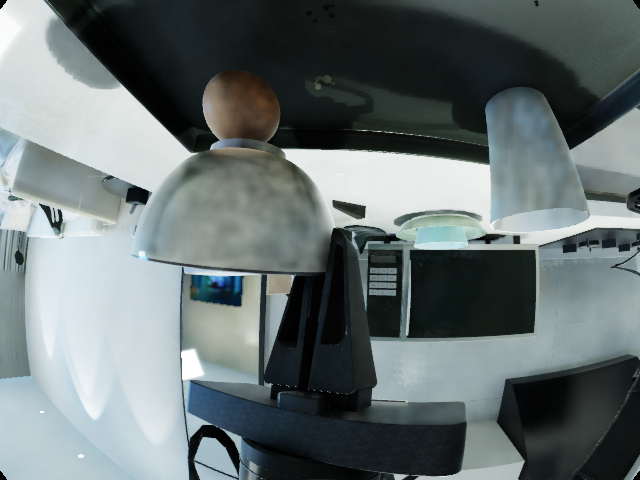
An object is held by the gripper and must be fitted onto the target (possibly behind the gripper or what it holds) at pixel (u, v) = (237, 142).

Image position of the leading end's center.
(248, 153)

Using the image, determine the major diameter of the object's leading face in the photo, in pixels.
76 px

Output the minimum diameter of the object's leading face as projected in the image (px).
26 px

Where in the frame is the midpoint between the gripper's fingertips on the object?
(328, 231)

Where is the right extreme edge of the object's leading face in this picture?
(285, 158)

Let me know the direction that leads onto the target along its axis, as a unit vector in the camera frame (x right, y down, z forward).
[0.04, -0.99, 0.15]

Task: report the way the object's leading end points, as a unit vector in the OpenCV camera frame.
[0.08, -1.00, 0.05]

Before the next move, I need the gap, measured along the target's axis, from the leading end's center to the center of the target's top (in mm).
2.9 mm

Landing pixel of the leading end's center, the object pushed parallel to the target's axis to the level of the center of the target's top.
(248, 149)

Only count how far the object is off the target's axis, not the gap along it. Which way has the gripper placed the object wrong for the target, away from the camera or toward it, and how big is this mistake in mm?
Away from the camera, 6.5 mm.

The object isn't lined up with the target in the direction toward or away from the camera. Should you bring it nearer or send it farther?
Nearer

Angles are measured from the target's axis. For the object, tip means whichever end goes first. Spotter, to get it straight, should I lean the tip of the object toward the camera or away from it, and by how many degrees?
Away from the camera, 6°

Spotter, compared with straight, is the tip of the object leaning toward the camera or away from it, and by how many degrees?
Toward the camera, 6°

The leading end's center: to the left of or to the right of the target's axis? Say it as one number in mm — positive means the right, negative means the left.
+6.9

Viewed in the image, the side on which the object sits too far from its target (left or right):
Right
